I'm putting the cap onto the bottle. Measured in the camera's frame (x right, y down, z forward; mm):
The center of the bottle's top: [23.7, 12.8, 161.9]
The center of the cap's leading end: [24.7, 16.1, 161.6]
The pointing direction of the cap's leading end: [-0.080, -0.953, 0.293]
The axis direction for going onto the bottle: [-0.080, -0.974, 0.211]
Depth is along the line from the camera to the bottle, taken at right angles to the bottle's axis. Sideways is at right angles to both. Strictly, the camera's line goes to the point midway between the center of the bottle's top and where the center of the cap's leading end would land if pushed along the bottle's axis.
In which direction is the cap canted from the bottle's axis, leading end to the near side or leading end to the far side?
Far side

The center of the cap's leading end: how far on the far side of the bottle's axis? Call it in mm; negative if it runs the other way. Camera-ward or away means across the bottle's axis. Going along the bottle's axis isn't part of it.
+0.5

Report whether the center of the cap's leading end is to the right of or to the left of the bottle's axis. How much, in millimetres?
Right, 0.7 mm

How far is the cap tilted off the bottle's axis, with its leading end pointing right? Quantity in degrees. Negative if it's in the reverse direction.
-0.8
